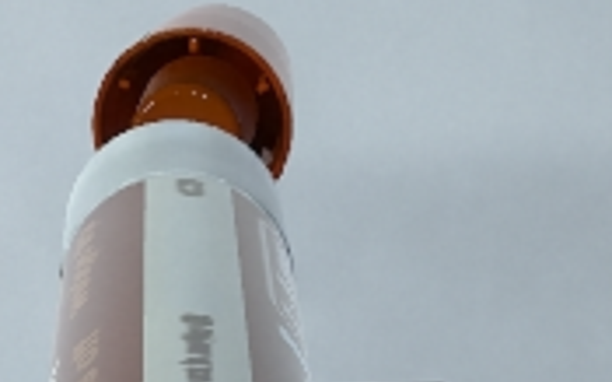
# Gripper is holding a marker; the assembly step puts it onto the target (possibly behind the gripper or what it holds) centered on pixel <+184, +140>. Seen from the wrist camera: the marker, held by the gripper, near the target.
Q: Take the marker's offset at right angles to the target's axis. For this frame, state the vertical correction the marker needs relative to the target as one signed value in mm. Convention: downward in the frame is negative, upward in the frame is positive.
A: +2 mm
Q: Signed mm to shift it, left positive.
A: 2 mm
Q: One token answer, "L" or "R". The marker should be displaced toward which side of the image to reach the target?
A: L
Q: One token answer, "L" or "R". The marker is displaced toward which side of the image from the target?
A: R
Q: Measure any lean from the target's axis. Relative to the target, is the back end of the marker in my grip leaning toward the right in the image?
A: Yes
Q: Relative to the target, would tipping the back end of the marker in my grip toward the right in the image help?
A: No
